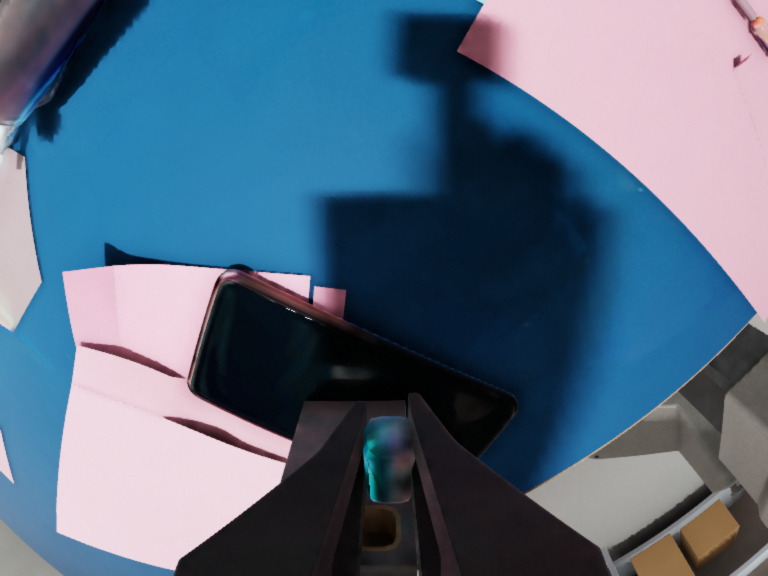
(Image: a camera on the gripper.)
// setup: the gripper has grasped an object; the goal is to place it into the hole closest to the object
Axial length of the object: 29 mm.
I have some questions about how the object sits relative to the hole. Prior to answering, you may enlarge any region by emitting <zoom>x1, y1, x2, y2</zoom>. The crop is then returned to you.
<zoom>260, 376, 460, 576</zoom>
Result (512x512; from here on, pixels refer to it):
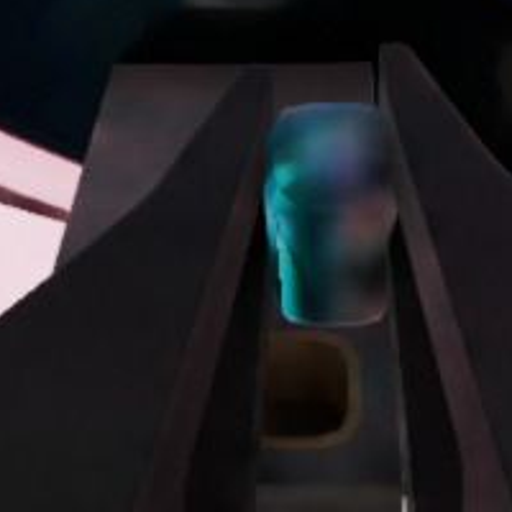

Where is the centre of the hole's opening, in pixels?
[290, 387]

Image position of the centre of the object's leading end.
[333, 289]

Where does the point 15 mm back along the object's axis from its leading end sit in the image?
[333, 216]

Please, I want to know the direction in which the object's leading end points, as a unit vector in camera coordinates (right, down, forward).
[0.02, 0.92, 0.40]

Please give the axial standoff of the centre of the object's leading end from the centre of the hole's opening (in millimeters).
15.4

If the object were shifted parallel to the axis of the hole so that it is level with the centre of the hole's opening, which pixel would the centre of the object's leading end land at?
[335, 356]

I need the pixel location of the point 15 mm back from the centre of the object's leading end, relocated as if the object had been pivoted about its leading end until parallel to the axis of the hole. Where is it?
[331, 209]

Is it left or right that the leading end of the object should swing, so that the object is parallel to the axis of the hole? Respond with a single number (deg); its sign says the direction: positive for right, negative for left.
0.4

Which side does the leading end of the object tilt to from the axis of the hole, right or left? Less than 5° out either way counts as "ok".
ok

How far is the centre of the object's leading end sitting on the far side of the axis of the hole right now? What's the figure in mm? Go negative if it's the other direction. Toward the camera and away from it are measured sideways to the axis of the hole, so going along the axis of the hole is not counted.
4.8

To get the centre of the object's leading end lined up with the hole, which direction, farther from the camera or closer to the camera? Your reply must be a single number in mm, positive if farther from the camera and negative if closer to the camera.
-4.8

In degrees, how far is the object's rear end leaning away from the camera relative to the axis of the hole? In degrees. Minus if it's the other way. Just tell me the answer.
-4.4
